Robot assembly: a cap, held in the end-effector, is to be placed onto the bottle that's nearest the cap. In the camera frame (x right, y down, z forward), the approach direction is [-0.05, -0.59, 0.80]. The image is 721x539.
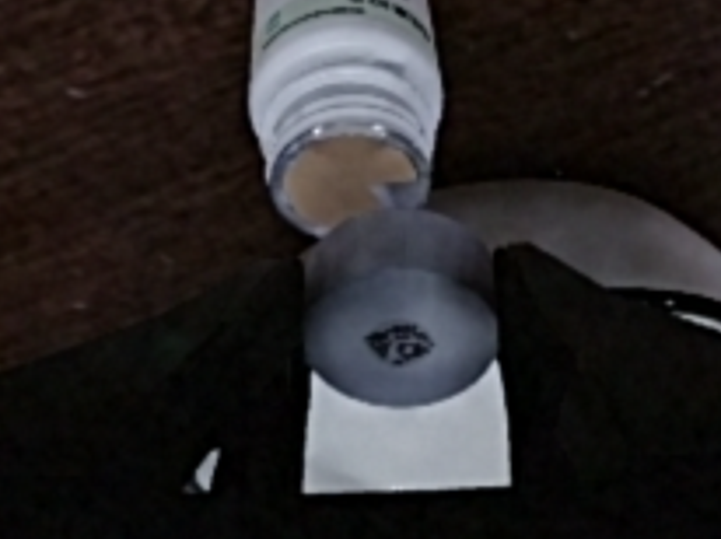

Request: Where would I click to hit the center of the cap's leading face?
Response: (400, 282)
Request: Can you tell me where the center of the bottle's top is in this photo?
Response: (350, 186)
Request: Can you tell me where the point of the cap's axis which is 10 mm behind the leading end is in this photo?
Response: (400, 334)
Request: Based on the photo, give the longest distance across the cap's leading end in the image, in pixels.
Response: 192 px
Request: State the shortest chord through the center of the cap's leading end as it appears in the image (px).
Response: 144 px
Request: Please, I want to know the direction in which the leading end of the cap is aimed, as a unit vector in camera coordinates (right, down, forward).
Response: [0.02, -0.50, 0.87]
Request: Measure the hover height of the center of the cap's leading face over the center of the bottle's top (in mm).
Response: 13 mm
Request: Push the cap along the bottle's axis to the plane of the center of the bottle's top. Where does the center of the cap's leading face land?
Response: (394, 213)
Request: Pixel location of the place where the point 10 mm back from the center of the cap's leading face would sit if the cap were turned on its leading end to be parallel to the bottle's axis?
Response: (406, 340)
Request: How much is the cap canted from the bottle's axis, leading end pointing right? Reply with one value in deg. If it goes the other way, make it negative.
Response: 4
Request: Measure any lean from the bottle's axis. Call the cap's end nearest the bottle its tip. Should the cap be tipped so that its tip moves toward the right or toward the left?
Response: Its tip should move toward the left.
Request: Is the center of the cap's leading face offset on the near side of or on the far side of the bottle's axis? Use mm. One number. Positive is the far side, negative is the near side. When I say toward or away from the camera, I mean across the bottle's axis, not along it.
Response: 6
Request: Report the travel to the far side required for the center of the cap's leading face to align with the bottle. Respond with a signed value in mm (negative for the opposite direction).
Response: -6
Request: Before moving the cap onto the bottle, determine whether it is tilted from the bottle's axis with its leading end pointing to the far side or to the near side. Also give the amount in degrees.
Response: Far side, 7 deg
